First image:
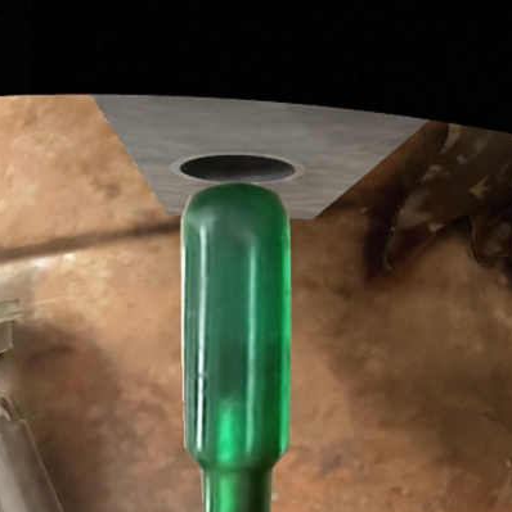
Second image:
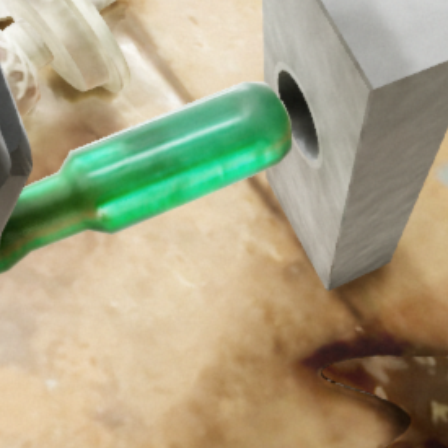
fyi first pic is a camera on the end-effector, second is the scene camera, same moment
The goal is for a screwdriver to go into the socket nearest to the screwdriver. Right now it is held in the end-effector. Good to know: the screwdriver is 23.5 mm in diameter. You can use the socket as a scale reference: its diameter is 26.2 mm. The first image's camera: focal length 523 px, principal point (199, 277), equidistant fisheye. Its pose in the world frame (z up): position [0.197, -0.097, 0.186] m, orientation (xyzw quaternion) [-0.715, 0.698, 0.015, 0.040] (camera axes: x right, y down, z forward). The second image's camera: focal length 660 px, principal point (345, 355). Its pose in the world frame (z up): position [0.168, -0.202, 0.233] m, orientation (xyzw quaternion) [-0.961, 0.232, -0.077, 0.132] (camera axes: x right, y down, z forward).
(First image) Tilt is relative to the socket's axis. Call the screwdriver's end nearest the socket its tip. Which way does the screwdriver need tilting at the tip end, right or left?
Right
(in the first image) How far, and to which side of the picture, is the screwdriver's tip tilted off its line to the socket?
2° to the left
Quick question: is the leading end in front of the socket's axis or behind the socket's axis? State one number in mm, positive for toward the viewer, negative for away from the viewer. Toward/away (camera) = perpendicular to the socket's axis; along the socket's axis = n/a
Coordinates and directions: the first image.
3
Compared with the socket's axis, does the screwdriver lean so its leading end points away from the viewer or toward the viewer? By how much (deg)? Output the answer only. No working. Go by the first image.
away, 1°
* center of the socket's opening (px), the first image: (237, 170)
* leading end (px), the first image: (234, 184)
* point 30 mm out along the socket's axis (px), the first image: (234, 303)
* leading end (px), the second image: (284, 114)
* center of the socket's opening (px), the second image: (297, 117)
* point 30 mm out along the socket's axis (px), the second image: (201, 154)
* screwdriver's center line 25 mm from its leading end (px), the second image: (203, 147)
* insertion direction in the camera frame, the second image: [0.88, -0.43, 0.21]
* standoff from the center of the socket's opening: 4 mm
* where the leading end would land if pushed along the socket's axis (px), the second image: (297, 109)
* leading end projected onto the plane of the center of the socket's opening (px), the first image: (235, 167)
